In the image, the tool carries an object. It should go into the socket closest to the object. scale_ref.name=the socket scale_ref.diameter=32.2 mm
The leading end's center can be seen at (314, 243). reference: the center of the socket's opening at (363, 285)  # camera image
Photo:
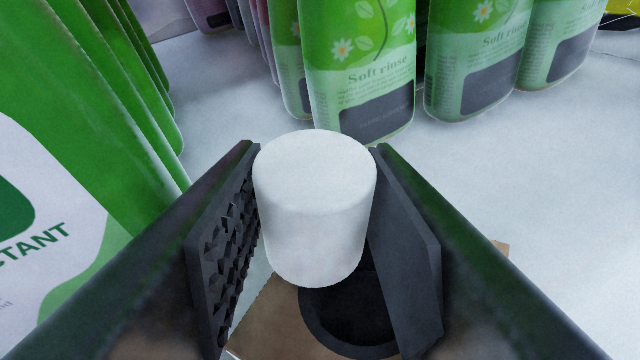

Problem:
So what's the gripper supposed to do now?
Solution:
Tilt the object's top 10° left and 3° to the far side, pivoting on its leading end. Move the object 11.4 mm right and 15.4 mm to the near side. Then guide it straight in.
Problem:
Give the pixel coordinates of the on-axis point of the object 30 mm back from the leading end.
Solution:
(314, 174)
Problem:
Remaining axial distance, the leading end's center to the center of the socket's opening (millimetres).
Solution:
4.0 mm
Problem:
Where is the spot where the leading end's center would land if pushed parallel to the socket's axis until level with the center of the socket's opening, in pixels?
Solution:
(316, 250)
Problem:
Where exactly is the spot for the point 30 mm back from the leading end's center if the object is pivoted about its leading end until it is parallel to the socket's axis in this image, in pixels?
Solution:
(292, 174)
